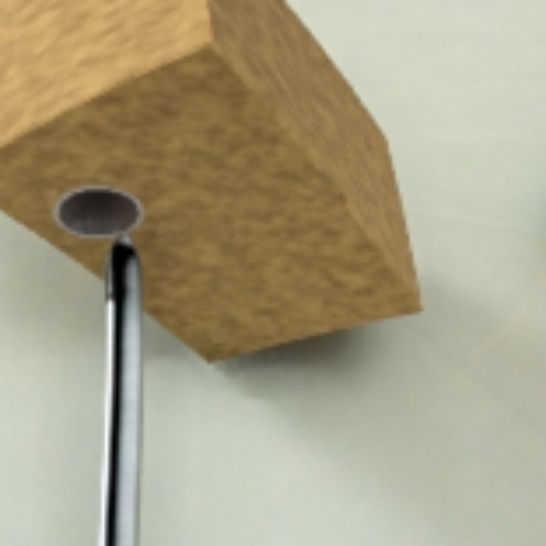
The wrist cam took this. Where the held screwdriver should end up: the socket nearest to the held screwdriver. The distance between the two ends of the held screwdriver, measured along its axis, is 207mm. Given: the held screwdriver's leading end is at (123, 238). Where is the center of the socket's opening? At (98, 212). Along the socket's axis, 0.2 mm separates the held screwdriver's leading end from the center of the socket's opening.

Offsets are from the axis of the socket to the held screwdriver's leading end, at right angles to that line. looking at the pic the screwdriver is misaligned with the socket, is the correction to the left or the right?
to the left
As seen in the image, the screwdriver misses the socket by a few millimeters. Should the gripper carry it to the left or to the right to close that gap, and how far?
To the left, 3 mm
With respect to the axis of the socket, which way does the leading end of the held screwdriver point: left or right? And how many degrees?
2° right
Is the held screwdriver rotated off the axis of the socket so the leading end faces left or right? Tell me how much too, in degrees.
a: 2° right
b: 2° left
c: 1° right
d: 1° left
a
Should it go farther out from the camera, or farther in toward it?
Farther in toward the camera, 6 mm.
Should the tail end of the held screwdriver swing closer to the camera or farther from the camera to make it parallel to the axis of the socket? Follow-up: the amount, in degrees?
0°
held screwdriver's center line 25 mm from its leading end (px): (120, 366)
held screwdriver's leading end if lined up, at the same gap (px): (98, 213)
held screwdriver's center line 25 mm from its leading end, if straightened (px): (125, 366)
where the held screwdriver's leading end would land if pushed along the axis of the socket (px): (123, 237)
